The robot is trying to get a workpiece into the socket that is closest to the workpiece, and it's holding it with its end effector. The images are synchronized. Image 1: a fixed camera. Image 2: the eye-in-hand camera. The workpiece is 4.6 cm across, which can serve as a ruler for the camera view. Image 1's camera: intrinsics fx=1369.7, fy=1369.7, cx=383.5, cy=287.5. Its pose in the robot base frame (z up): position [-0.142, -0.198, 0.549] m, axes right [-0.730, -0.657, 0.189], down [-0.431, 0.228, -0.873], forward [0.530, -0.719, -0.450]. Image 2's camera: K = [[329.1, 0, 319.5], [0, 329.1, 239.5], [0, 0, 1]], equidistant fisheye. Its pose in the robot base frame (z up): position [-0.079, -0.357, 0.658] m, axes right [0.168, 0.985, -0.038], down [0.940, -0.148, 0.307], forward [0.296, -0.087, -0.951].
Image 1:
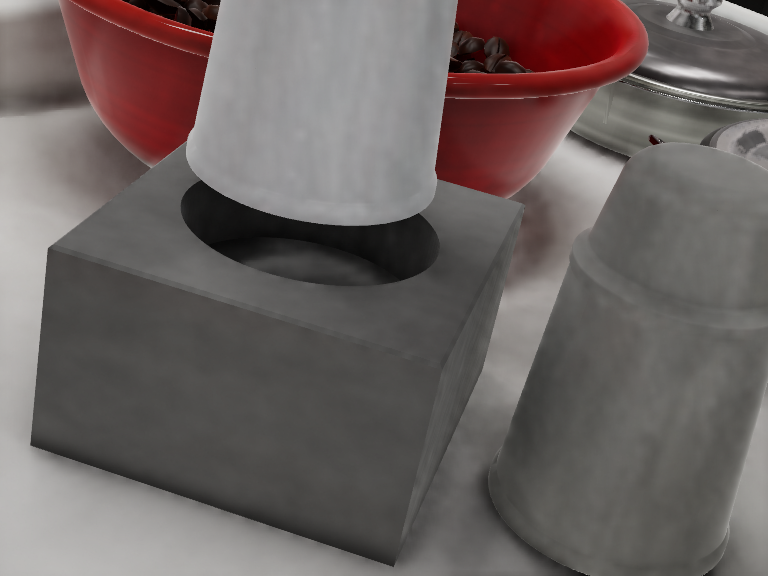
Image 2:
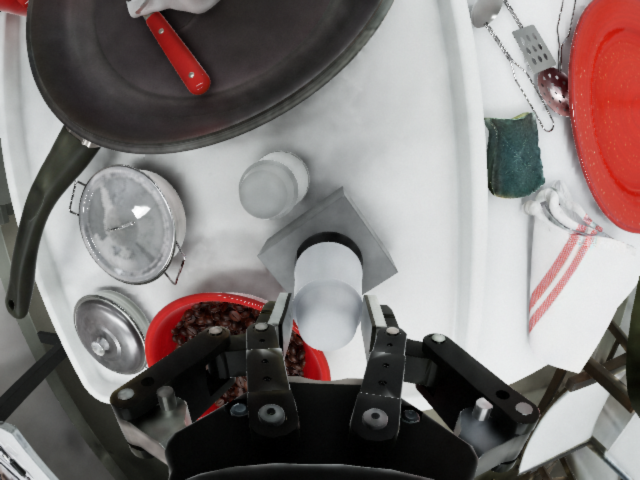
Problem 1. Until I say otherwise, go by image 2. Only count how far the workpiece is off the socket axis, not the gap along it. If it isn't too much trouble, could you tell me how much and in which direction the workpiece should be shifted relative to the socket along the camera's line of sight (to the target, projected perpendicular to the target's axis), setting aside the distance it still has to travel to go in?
2.9 mm toward the camera
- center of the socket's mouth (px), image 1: (311, 222)
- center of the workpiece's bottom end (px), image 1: (311, 170)
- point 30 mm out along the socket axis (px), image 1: (340, 69)
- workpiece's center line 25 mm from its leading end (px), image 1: (333, 40)
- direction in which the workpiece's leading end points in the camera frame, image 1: [-0.18, 0.87, 0.45]
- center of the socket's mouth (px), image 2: (328, 264)
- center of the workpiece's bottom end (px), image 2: (328, 273)
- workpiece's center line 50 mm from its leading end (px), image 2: (327, 310)
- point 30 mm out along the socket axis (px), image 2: (328, 282)
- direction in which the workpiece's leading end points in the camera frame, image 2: [0.03, -0.31, 0.95]
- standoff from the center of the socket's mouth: 9.2 mm
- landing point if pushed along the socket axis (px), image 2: (328, 268)
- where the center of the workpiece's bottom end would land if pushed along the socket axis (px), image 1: (303, 215)
